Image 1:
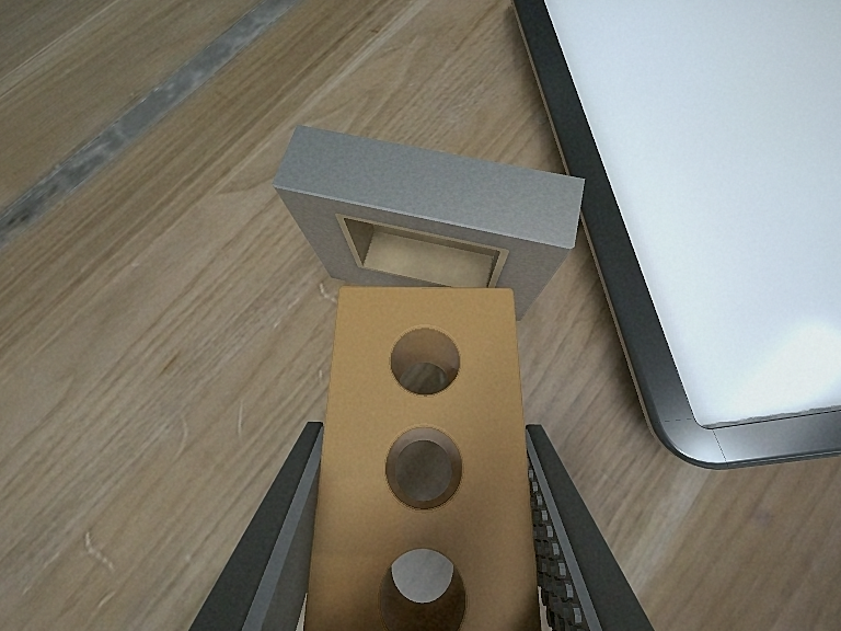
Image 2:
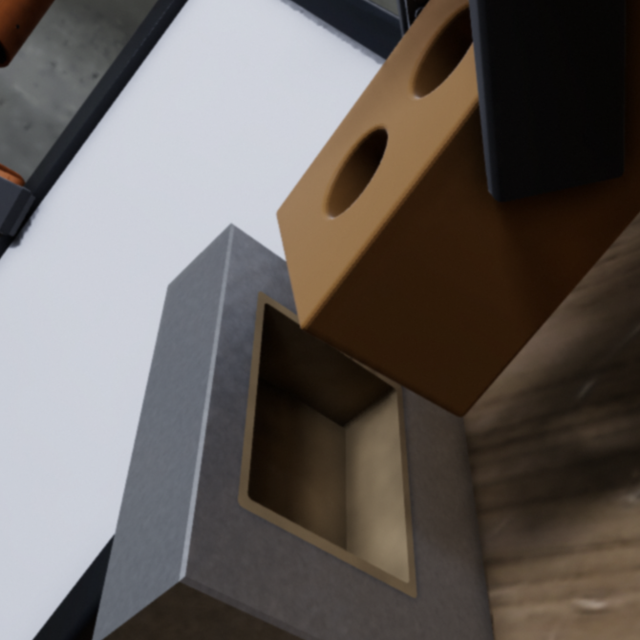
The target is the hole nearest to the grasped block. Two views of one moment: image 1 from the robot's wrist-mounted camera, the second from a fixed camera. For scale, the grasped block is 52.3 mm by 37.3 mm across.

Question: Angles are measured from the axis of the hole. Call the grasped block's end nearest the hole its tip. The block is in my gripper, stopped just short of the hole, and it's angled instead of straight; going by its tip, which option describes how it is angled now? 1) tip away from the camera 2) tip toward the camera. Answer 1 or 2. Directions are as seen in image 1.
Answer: 1
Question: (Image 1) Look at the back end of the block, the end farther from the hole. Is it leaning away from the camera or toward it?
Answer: Toward it
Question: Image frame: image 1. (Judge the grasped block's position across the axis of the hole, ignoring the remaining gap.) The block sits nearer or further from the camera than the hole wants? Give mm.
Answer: Nearer, 15.4 mm.
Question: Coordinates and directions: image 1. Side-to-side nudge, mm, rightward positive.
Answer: -6.1 mm
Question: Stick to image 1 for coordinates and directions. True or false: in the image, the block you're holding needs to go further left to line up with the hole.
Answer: True
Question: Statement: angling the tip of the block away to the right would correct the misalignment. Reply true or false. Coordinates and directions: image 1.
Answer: true
